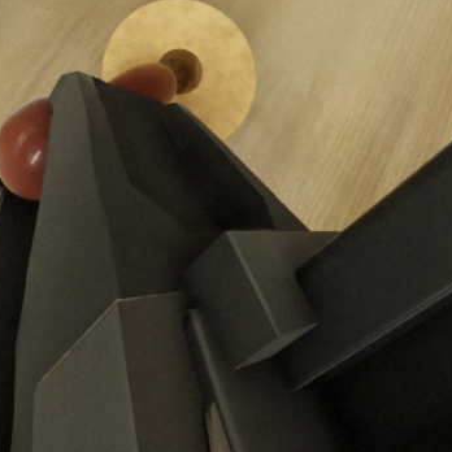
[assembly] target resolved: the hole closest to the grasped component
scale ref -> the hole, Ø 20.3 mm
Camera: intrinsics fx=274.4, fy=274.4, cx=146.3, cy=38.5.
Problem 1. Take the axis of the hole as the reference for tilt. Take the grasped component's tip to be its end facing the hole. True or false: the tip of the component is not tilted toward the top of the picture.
False
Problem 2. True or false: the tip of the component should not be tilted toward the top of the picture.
True
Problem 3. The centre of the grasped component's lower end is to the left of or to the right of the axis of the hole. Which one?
left
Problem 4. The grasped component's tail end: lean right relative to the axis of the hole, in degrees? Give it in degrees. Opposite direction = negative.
-23
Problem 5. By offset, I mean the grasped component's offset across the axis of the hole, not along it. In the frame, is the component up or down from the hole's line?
It's down from the line in the frame.
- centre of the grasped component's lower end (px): (157, 83)
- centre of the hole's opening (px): (179, 71)
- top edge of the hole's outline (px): (179, 48)
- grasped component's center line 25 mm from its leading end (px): (132, 97)
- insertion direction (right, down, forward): [-0.03, 0.21, 0.98]
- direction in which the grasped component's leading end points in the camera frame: [0.37, -0.04, 0.93]
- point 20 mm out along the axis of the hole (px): (187, 65)
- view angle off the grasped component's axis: 22°
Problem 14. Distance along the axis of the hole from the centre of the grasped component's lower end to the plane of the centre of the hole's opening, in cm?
Unclear when looking along the axis: about 0.50 to 1.80 cm. A side view would settle it.
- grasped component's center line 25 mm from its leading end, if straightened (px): (162, 78)
